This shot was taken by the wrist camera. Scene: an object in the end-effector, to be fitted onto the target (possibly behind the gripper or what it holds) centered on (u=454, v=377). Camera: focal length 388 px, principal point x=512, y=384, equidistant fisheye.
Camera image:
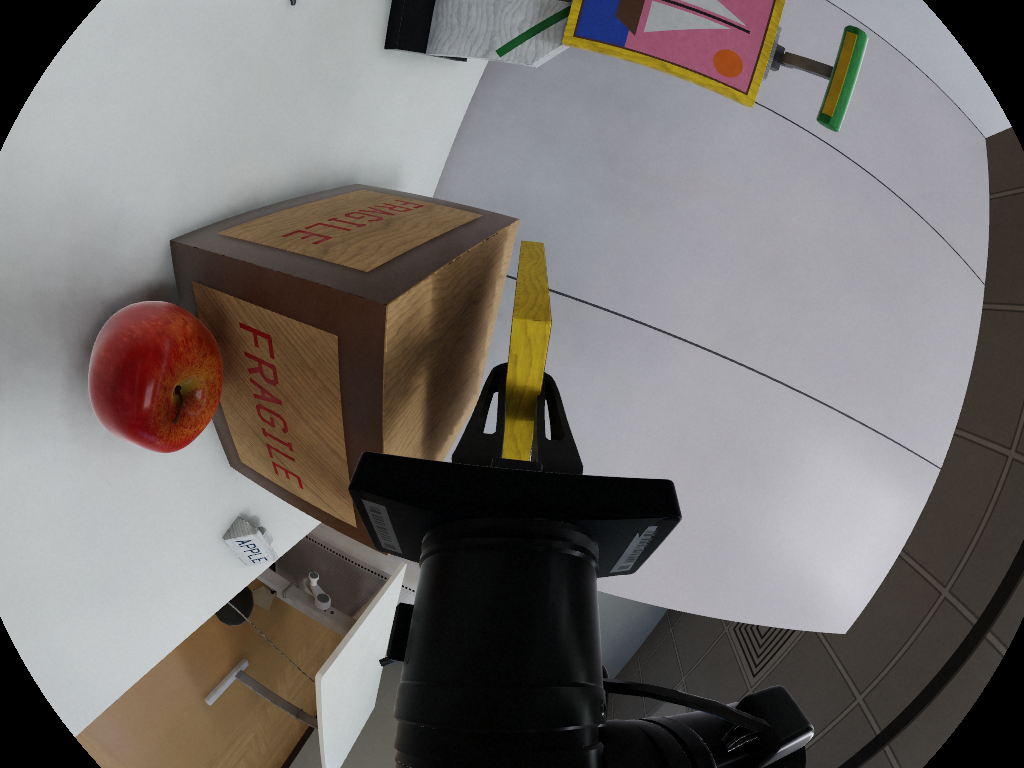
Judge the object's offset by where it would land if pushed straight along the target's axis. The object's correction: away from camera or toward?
Away from the camera.
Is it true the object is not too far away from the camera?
Yes
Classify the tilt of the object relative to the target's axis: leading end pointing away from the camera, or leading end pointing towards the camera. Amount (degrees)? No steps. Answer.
5 degrees towards
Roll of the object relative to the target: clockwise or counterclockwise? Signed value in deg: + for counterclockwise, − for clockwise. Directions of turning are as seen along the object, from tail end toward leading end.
-1
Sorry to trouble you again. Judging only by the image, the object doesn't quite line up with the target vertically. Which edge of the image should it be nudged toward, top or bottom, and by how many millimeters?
Bottom, 2.1 mm
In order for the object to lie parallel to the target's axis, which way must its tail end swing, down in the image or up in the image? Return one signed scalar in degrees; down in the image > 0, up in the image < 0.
14
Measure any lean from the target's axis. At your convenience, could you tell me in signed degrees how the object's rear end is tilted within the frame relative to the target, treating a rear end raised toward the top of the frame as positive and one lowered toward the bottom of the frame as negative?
+14°
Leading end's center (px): x=505, y=393
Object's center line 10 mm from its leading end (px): x=520, y=394
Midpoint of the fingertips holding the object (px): x=522, y=373
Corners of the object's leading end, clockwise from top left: x=521, y=240, x=502, y=425, x=490, y=548, x=512, y=317
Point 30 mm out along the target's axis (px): x=492, y=391
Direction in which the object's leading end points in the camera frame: [-0.99, -0.10, -0.01]
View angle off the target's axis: 77 degrees
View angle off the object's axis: 90 degrees
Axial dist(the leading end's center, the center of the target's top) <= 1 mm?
No
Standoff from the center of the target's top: 40.9 mm
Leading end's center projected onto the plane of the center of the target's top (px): x=448, y=372
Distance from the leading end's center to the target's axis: 20.1 mm
